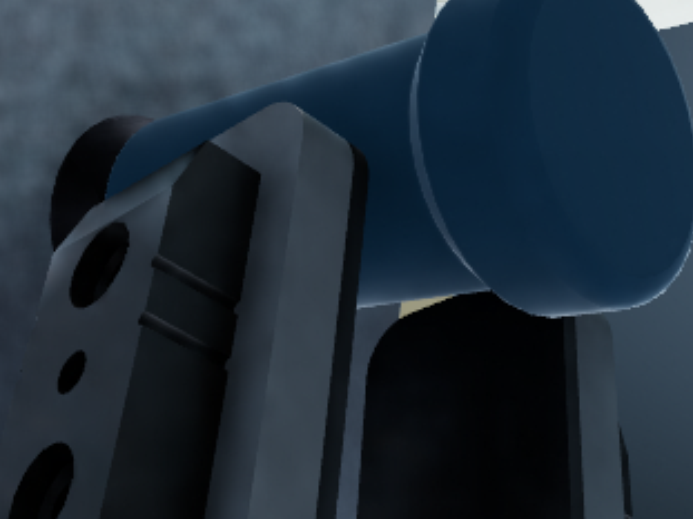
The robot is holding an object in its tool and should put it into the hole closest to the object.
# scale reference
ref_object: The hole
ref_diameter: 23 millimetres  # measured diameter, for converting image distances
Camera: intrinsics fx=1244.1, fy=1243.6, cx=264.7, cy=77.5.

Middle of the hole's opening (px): x=139, y=224
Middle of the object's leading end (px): x=188, y=221
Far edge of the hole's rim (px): x=218, y=213
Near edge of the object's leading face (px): x=104, y=233
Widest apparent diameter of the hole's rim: 223 px
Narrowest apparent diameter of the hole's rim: 167 px
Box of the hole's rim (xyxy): [50, 114, 218, 337]
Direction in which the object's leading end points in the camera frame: [-0.69, 0.23, 0.68]
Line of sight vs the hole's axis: 41.4°
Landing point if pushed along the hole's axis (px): x=142, y=227
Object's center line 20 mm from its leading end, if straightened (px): x=341, y=200
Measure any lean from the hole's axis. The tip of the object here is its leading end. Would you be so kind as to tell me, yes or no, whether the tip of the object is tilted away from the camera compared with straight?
Yes
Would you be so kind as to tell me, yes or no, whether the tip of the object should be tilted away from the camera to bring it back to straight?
No
